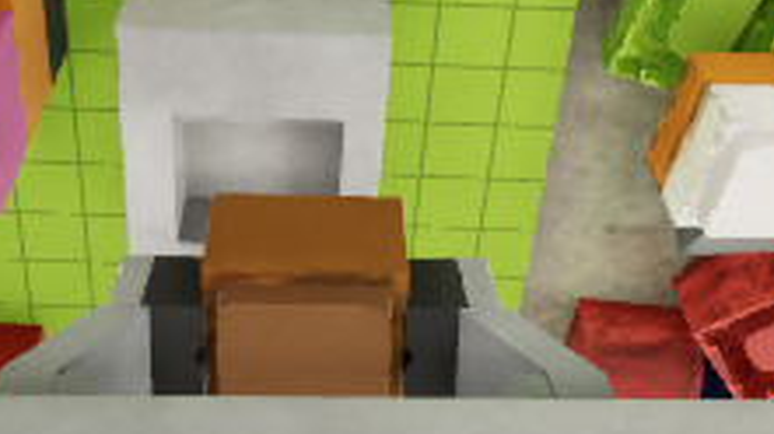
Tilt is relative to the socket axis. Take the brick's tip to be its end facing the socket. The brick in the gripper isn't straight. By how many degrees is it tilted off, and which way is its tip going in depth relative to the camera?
5°, tip away from the camera

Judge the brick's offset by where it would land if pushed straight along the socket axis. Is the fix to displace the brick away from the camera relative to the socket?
Yes

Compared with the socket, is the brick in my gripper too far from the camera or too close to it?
It's too close to the camera.

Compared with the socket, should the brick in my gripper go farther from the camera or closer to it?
It should go farther from the camera.

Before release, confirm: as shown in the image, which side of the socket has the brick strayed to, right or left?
Right

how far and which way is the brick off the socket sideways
10.2 mm right
